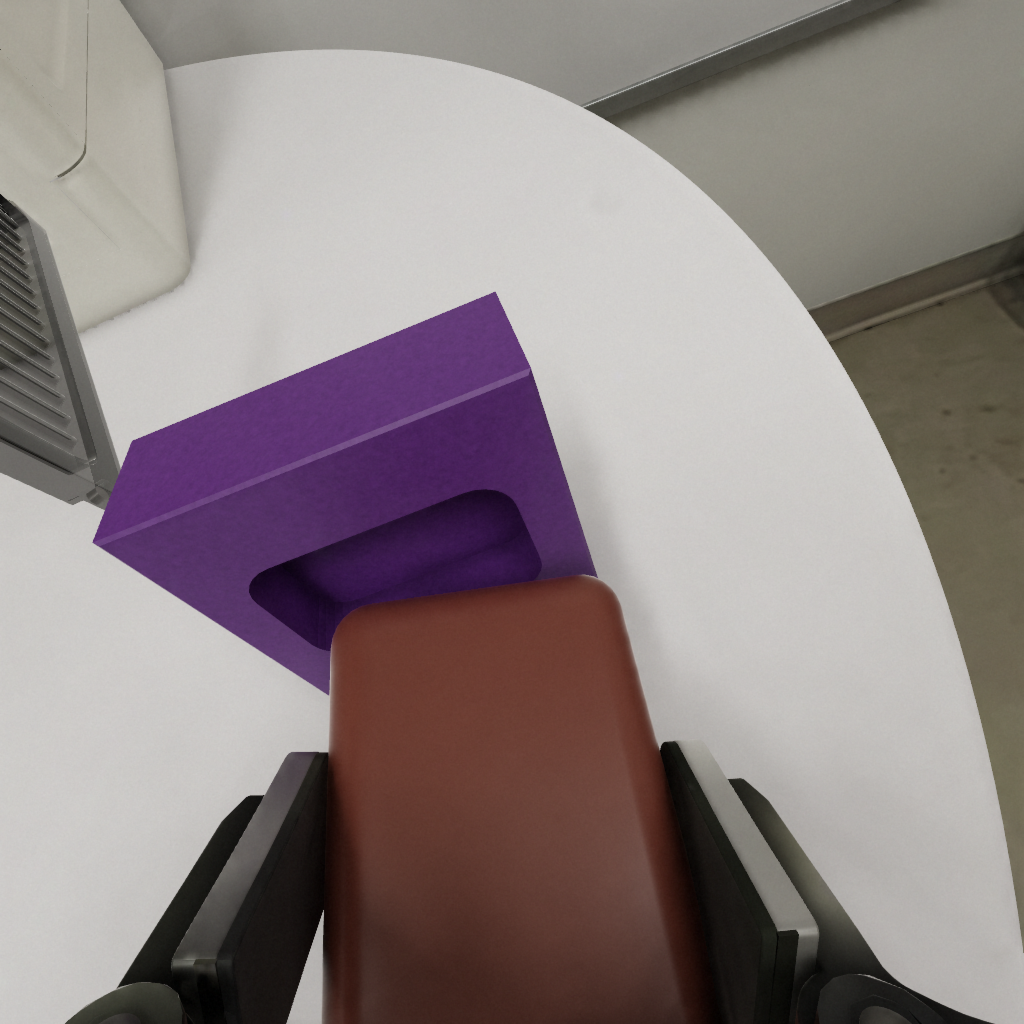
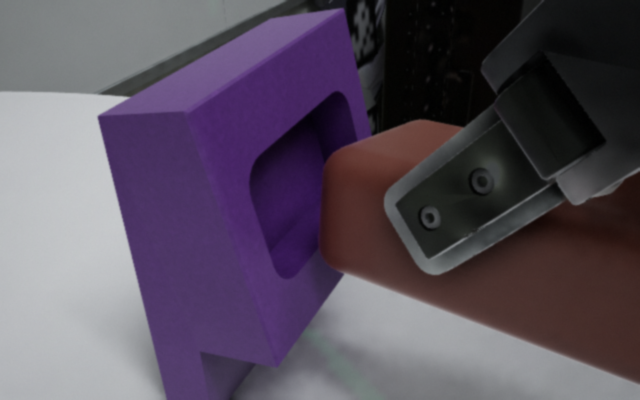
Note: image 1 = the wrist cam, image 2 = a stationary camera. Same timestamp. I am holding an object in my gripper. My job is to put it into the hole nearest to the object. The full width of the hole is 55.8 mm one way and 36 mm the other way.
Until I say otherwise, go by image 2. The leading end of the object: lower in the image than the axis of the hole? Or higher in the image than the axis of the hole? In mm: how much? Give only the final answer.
lower, 1.0 mm
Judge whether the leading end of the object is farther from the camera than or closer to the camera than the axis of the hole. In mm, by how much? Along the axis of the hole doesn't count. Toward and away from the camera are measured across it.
farther, 14.4 mm
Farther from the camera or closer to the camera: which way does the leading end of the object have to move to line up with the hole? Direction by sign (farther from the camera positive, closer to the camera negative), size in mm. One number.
-14.4
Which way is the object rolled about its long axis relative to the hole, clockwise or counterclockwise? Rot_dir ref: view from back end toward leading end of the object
clockwise
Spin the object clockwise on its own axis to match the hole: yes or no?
no
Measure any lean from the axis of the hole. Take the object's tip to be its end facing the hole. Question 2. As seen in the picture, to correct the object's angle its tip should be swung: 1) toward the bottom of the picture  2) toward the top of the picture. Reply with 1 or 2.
1
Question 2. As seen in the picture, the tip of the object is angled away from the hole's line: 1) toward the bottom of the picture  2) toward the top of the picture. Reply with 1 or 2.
2
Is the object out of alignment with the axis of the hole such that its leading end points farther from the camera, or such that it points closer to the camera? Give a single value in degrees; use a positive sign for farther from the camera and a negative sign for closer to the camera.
+2
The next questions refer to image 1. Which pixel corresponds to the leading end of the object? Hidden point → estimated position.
[478, 608]
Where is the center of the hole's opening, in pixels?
[405, 580]
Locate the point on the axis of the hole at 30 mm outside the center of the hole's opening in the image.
[422, 718]
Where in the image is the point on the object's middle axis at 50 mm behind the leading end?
[512, 895]
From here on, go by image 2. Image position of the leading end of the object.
[362, 184]
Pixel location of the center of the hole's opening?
[315, 179]
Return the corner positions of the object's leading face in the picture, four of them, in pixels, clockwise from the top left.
[318, 156], [406, 123], [396, 205], [312, 254]
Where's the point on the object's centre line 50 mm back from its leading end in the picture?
[531, 232]
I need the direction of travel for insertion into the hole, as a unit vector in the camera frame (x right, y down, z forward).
[-0.86, -0.03, 0.52]
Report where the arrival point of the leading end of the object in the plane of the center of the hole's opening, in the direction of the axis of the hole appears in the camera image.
[340, 183]
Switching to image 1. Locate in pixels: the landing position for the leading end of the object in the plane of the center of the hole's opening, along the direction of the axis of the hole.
[471, 580]
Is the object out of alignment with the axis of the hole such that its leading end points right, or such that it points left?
right
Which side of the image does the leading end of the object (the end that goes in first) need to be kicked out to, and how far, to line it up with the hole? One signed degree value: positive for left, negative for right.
4°
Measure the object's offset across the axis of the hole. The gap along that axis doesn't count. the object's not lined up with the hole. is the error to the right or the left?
to the right
